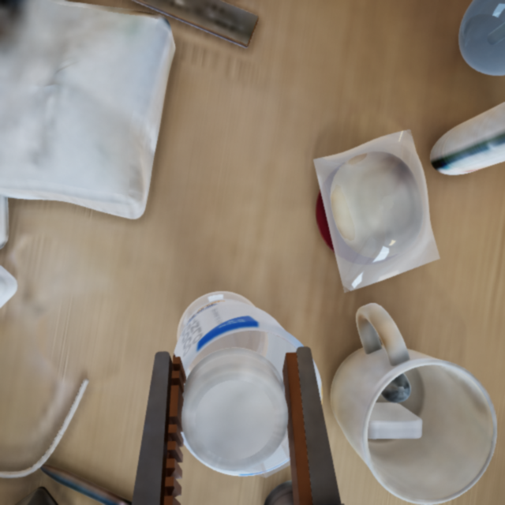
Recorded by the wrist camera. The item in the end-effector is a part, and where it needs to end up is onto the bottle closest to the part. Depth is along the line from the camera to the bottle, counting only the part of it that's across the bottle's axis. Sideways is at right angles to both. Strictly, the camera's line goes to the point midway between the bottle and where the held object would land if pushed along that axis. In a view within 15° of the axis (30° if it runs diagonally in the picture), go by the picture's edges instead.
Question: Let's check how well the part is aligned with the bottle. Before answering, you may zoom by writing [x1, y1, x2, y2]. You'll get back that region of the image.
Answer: [90, 225, 370, 505]
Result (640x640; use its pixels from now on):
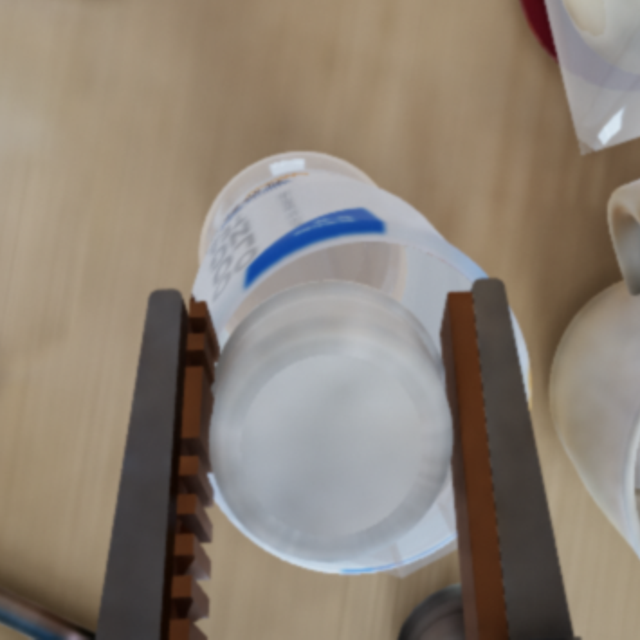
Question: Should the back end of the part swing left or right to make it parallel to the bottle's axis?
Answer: right
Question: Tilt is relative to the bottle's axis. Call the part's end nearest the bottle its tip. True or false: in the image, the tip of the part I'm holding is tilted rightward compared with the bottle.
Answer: True
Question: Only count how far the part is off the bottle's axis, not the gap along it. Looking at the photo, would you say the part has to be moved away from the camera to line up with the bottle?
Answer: Yes
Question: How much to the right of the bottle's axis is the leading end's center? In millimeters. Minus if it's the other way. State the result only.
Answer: -4
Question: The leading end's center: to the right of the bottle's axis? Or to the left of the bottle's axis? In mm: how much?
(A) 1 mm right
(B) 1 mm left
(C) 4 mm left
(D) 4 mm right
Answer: C
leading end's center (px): (329, 396)
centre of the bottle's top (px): (398, 485)
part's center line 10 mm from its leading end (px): (331, 423)
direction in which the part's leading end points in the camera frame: [-0.06, 0.00, 1.00]
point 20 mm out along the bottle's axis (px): (427, 553)
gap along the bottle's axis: 4 mm
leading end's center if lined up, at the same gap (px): (403, 498)
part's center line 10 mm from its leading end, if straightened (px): (337, 422)
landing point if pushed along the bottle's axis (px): (326, 387)
